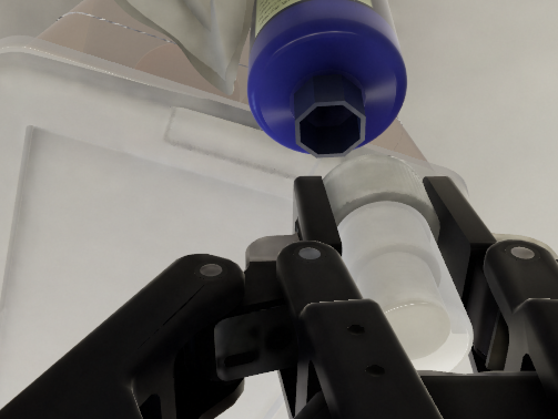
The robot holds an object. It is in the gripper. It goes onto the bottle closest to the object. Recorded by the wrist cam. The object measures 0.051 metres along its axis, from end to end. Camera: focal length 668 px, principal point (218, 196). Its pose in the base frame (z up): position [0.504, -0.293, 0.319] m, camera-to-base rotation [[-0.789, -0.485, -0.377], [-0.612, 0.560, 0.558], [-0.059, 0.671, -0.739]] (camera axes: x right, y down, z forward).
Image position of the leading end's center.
(368, 203)
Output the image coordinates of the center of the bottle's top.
(330, 130)
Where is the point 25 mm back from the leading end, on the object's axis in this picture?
(387, 262)
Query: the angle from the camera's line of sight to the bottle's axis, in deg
37 degrees
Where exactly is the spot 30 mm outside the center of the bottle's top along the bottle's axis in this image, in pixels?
(337, 198)
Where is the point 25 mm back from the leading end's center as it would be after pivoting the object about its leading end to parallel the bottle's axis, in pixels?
(380, 279)
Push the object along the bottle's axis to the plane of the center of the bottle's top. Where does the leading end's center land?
(354, 116)
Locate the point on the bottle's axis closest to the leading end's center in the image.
(339, 217)
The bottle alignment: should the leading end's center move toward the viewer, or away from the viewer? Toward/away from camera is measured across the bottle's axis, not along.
away
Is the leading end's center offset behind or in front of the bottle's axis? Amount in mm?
in front, 3.9 mm
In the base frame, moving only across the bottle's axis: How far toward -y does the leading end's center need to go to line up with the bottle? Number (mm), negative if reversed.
-8.4
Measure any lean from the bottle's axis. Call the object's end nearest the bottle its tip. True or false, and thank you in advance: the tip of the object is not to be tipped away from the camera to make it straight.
True
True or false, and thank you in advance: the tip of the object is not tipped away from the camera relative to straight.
False
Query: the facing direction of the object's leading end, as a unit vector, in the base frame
[-0.10, 0.18, -0.98]
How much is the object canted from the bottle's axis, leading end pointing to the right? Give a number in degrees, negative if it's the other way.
-4
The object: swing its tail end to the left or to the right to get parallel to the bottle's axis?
left
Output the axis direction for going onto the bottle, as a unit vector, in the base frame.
[0.00, 0.00, -1.00]
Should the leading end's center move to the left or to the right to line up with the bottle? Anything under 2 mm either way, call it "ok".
left
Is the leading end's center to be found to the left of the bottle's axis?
no
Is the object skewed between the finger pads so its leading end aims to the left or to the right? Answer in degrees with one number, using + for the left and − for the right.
0
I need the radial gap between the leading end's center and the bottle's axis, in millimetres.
8.6 mm
